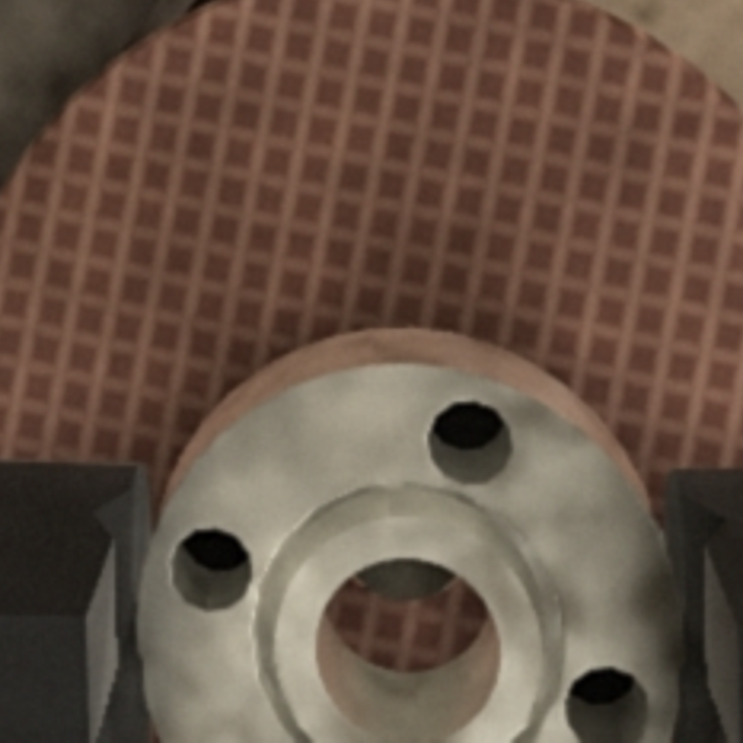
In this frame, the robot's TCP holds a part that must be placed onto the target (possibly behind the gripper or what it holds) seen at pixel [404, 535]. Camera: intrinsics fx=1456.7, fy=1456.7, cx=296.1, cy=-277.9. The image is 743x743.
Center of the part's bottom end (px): (406, 586)
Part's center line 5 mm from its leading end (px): (407, 639)
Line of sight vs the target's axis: 28°
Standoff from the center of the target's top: 1.4 mm
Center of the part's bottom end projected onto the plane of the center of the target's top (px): (406, 572)
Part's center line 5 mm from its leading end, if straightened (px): (407, 638)
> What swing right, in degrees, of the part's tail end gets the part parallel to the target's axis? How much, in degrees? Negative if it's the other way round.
0
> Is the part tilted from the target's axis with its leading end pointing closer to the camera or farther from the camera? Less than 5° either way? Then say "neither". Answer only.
neither
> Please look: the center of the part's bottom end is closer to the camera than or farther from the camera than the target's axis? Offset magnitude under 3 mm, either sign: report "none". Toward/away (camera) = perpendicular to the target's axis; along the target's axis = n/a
none
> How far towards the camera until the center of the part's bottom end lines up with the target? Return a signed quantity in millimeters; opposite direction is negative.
2.2
